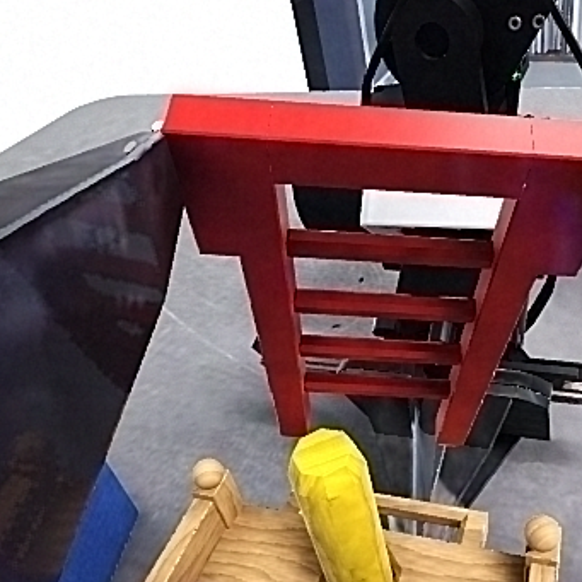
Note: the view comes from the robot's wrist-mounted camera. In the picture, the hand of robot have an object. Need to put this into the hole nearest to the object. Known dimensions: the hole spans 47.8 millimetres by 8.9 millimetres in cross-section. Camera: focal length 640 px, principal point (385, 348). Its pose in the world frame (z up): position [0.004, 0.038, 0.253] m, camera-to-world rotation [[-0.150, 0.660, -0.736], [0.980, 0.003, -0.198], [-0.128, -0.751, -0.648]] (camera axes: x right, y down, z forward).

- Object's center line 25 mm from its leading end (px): (376, 393)

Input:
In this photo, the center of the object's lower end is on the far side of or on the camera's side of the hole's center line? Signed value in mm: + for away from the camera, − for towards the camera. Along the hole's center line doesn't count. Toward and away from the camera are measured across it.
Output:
-3.0

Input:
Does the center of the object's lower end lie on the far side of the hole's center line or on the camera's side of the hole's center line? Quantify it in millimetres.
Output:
3.0 mm to the camera's side
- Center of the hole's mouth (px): (381, 513)
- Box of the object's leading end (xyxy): [287, 422, 456, 448]
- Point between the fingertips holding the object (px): (397, 182)
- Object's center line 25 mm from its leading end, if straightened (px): (357, 364)
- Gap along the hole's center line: 38.5 mm

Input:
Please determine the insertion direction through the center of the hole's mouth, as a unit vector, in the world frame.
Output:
[0.00, 0.00, -1.00]

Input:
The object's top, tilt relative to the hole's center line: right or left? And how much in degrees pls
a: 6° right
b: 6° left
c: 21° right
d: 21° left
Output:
a

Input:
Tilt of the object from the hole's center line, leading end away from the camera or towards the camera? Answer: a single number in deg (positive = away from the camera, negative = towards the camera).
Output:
21

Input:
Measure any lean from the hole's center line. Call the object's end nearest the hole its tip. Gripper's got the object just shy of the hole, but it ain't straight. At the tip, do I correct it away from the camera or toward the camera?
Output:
Toward
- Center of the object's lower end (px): (372, 435)
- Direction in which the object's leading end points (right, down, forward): [-0.05, 0.50, 0.87]

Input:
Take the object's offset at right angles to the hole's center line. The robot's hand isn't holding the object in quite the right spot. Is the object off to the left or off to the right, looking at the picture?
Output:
It's off to the right.

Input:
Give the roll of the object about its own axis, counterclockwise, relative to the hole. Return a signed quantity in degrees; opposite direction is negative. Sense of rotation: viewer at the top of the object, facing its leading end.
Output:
14

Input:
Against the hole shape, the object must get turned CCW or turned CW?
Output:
CW
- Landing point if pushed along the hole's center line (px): (390, 520)

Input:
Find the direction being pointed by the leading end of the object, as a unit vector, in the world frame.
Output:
[-0.30, -0.22, -0.93]

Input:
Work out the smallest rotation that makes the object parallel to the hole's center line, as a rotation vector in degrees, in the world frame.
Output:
[13, -18, 0]

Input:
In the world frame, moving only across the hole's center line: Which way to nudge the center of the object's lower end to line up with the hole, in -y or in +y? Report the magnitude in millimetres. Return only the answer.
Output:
3.1 mm -y
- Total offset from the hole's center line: 3.7 mm
